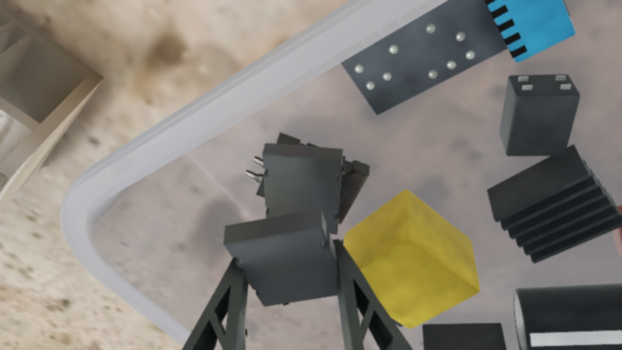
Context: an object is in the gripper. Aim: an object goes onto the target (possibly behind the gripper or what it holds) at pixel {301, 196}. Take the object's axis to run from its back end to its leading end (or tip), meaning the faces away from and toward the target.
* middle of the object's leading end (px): (289, 251)
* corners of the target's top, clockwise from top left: (261, 153), (342, 159), (337, 235), (266, 229)
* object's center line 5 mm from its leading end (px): (290, 272)
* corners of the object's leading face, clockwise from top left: (225, 225), (320, 207), (345, 275), (264, 288)
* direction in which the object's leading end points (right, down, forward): [-0.04, -0.73, 0.68]
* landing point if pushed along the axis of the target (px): (304, 180)
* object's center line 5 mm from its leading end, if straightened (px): (286, 269)
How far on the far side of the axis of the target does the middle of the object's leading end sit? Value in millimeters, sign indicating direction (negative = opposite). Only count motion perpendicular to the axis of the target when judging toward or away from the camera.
-6
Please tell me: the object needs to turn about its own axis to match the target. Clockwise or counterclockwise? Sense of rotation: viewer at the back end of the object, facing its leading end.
clockwise
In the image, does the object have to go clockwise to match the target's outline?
Yes.
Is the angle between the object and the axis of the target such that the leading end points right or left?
left
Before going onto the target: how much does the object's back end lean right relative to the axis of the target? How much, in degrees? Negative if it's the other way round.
+10
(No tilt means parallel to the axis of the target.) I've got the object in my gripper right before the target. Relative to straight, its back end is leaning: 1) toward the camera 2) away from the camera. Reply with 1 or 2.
2
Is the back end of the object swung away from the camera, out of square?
Yes
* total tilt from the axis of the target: 13 degrees
